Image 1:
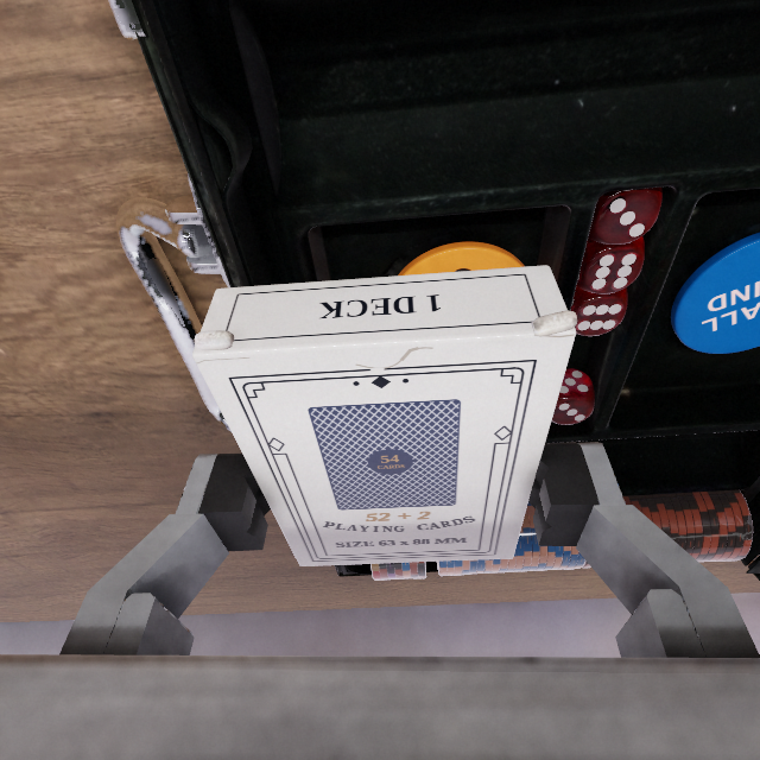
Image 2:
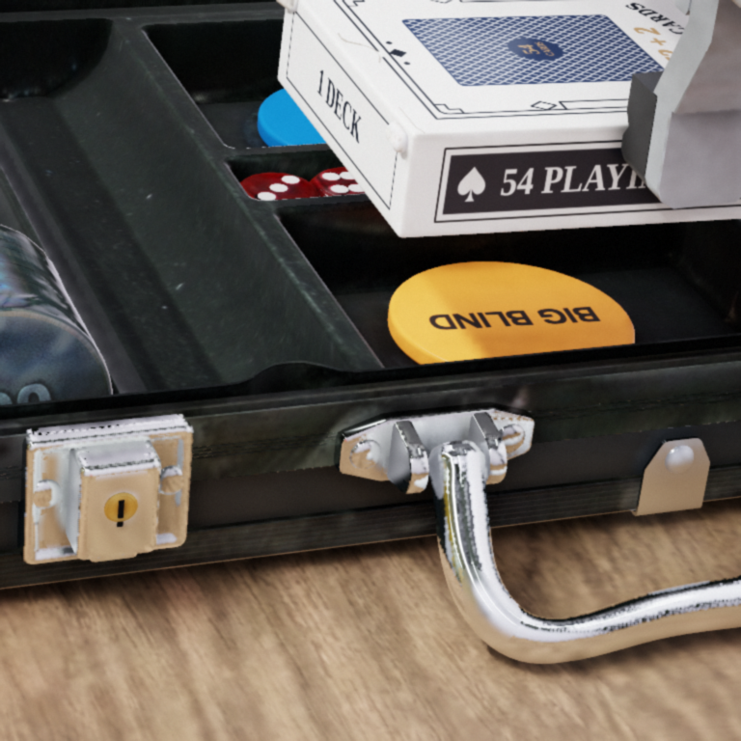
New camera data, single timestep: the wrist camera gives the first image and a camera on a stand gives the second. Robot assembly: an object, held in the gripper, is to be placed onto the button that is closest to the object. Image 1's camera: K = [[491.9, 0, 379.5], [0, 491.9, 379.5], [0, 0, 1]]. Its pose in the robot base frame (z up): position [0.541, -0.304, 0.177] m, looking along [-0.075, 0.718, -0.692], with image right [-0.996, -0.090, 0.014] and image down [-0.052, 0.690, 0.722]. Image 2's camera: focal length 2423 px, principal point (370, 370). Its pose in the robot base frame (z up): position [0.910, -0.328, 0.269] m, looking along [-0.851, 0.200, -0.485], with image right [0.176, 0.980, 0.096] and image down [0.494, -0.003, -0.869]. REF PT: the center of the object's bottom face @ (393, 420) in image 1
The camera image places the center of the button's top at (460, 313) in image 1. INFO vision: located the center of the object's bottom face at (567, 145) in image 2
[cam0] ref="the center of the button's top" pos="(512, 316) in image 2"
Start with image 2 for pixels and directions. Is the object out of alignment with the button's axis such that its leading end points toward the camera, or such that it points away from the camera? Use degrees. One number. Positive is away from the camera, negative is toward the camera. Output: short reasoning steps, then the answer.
If it were straight, the object would be seen about 67° from end-on
It's seen about 67° from end-on
Its back end leans 67 - 67 = 0°
So: 0
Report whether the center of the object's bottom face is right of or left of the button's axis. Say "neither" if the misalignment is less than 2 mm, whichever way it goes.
right
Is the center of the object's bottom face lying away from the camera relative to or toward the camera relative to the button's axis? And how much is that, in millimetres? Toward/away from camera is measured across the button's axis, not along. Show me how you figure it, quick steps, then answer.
Image 2: leading end at (567, 145), button at (512, 316)
Image 1: leading end at (393, 420), button at (460, 313)
Let g be the gap along the axis, d the offset away from image 2's camera, and s the offset to the right in image 2
s ≈ 5.7 mm
In image 2 it looks 31.7 mm out along the axis: 0.89 g + 0.46 d = 31.7
In image 1 it looks -21.8 mm across the axis (right is positive): 0.79 d - 0.61 s = -21.8
Solving: g = 47.6 mm, d = -23.2 mm
So: toward, 23.2 mm
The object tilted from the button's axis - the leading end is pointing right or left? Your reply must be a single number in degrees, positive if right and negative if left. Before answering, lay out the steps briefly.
Leading end at (567, 145)
10 mm back along its center line: (577, 93)
If it were straight, that would be at (575, 93)
The difference has a component of 1.4 px right
At about 5.67 px/mm, that's 1.4 / 5.67 = 0.2 mm
Its back end leans asin(0.2 / 10) = 1° that way, so its leading end points left
So: -1
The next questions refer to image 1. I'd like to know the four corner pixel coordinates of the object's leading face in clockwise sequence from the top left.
(214, 286), (550, 262), (502, 501), (305, 509)
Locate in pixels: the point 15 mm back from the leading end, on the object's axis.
(395, 470)
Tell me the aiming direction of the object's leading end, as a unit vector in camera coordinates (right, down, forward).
[0.00, -0.74, 0.68]
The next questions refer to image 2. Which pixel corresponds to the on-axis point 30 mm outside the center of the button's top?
(532, 178)
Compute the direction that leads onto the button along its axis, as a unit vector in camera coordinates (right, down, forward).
[-0.10, 0.87, 0.48]
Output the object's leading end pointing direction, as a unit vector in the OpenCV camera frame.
[-0.12, 0.86, 0.49]
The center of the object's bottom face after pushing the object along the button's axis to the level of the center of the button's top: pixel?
(533, 376)
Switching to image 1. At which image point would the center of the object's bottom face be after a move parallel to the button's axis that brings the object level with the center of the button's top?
(388, 305)
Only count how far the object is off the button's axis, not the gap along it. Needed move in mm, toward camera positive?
-7.4 mm
